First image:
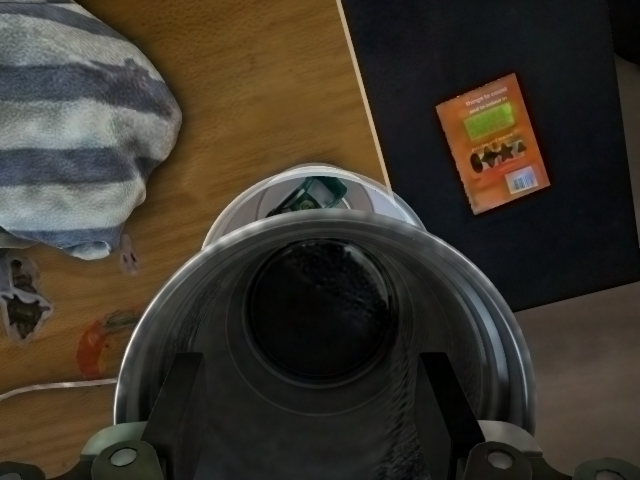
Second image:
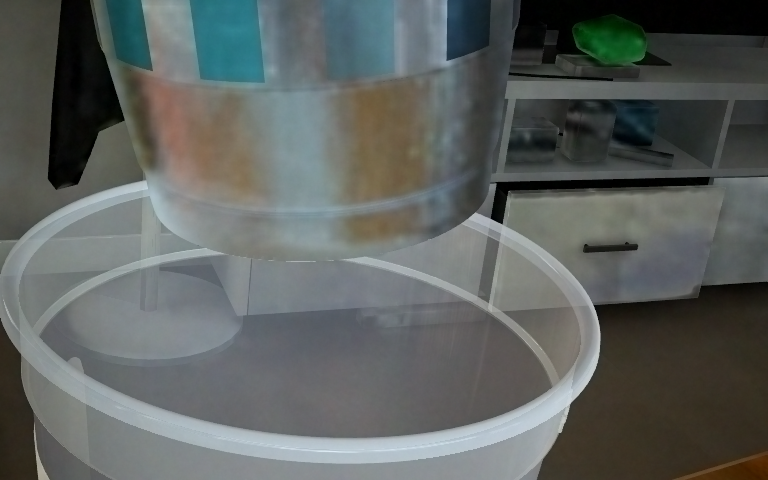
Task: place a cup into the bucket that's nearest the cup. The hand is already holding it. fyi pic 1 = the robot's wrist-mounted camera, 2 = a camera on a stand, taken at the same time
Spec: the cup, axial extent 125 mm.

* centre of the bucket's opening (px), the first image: (317, 290)
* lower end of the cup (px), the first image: (319, 307)
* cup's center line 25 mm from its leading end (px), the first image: (320, 320)
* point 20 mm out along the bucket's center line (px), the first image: (317, 305)
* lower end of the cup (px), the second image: (322, 189)
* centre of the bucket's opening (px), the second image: (307, 276)
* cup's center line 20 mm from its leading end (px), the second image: (314, 89)
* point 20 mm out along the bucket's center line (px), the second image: (317, 182)
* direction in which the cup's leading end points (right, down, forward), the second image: [0.05, 0.90, 0.43]
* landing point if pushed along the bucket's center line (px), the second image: (313, 275)
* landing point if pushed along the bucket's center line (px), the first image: (318, 293)
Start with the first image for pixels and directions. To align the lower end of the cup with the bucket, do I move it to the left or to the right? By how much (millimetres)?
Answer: 1 mm left
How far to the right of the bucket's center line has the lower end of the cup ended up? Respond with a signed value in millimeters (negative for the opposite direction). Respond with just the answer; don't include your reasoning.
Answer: +1
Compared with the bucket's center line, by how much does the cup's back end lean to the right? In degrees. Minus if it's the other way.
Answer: +1
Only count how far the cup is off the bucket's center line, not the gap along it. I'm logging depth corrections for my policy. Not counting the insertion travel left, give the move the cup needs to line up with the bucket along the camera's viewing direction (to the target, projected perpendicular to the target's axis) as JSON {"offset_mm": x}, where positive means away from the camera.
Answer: {"offset_mm": -1}
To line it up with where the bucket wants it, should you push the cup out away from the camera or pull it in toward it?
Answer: Pull in
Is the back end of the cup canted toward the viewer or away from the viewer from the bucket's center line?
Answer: toward
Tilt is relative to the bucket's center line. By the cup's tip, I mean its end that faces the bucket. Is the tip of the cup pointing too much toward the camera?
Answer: No
